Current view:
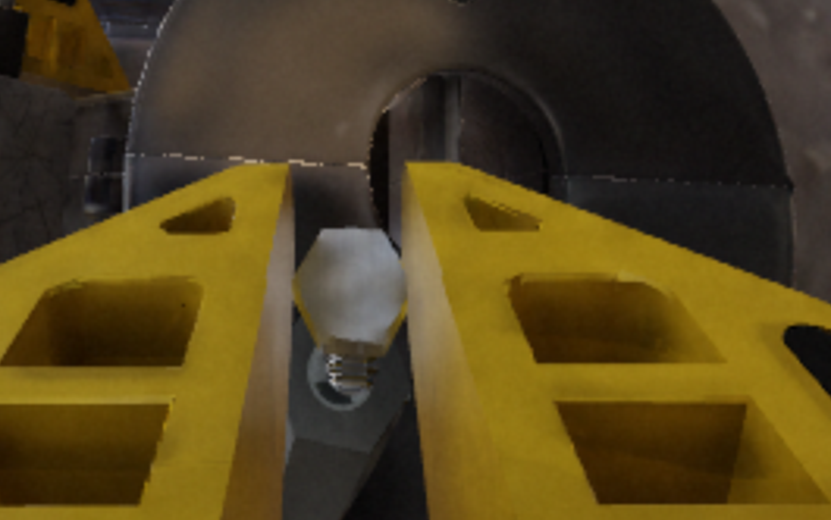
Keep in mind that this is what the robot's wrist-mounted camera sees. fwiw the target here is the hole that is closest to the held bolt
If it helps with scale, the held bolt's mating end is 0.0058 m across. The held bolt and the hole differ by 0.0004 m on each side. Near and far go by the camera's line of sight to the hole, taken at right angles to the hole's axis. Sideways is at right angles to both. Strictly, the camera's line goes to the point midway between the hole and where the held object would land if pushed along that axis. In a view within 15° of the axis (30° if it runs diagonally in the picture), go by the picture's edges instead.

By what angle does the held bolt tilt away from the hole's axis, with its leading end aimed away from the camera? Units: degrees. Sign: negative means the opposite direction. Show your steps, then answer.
Leading end at [351, 366]
20 mm back along its center line: [352, 297]
If it were straight, that would be at [377, 295]
The difference has a component of 12.5 px closer to the camera
At about 10.81 px/mm, that's 12.5 / 10.81 = 1.2 mm
Its tail end leans asin(1.2 / 20) = 3° that way, so its leading end points farther from the camera
Answer: +3
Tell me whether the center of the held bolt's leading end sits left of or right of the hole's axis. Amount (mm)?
0.9 mm right
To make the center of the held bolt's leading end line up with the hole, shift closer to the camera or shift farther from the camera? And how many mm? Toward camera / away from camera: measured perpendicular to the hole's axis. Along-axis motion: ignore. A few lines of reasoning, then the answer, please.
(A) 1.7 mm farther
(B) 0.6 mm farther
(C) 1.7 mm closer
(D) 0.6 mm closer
Leading end at [351, 366], hole at [340, 372]
Gap along the axis ≈ 8.2 mm
Pushed straight in, it lands at [342, 391]
Its miss has a component of 16.3 px closer to the camera
Scale that way ≈ 9.48 px/mm
Offset = 16.3 / 9.48 = 1.7 mm
Answer: A
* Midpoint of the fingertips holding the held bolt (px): [347, 210]
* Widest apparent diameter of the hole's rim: 66 px
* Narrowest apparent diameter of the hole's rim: 57 px
